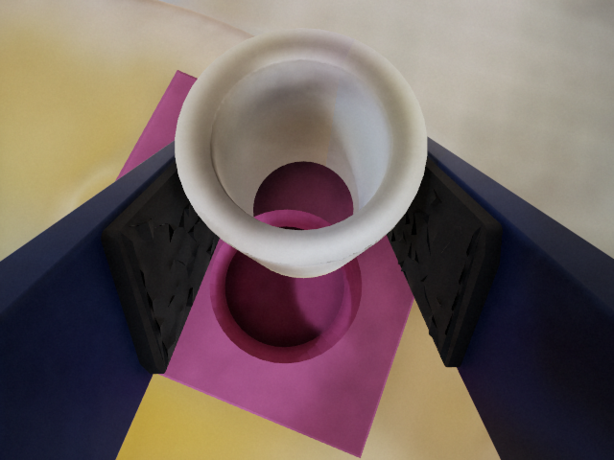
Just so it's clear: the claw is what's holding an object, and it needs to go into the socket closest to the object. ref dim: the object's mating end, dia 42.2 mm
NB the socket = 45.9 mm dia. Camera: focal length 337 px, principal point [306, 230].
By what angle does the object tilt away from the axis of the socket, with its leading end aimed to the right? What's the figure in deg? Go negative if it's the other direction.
+4
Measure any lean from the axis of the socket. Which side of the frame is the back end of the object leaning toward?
Left
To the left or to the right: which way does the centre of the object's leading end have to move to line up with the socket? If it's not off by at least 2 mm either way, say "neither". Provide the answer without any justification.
Left
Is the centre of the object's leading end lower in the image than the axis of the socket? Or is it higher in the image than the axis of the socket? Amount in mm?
22.5 mm higher
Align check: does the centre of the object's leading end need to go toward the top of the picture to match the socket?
No
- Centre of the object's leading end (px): [303, 208]
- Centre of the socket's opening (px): [287, 283]
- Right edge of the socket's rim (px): [361, 283]
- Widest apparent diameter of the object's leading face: 138 px
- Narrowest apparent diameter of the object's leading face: 133 px
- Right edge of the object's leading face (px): [372, 208]
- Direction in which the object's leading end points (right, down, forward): [0.00, 0.19, 0.98]
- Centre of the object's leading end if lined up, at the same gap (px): [287, 283]
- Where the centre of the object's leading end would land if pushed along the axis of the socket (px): [302, 211]
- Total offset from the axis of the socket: 23.0 mm
